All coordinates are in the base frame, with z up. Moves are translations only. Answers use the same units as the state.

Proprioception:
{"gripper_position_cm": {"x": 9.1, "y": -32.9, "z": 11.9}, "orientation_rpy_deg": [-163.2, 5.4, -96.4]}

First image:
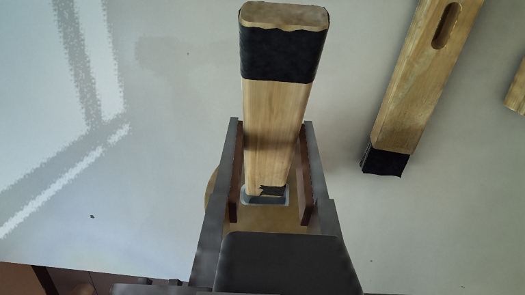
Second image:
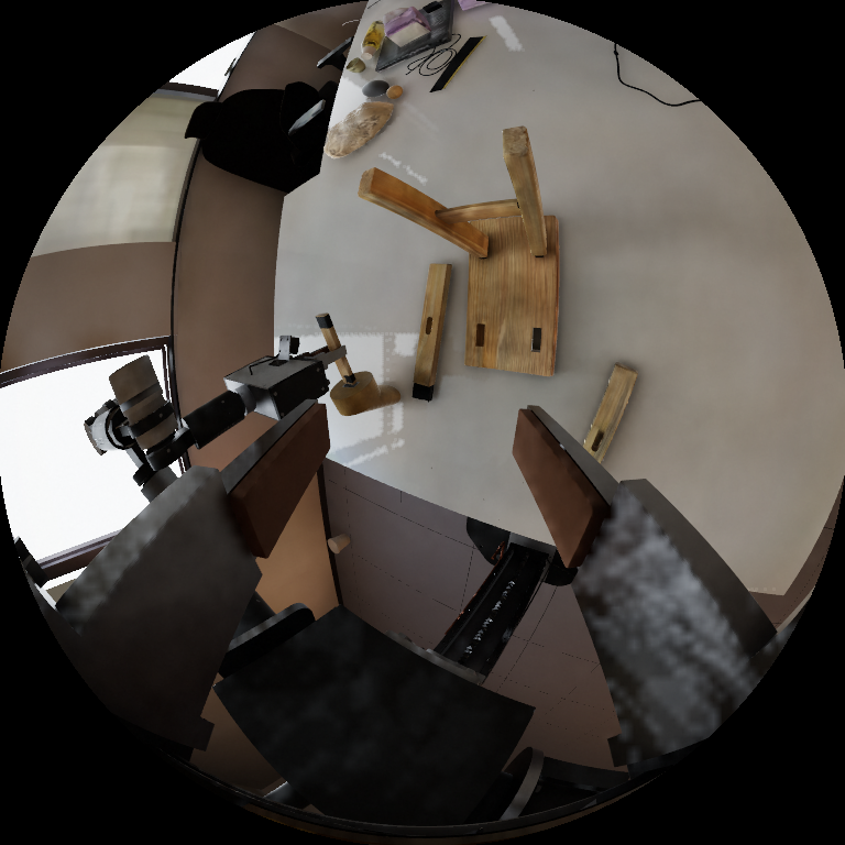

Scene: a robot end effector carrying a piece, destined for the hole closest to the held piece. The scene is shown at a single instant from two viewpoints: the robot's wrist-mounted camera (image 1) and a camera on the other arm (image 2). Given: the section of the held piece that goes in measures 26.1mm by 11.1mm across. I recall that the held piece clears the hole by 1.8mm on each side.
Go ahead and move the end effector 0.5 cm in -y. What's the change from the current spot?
{"x": 0.0, "y": -0.5, "z": 0.0}
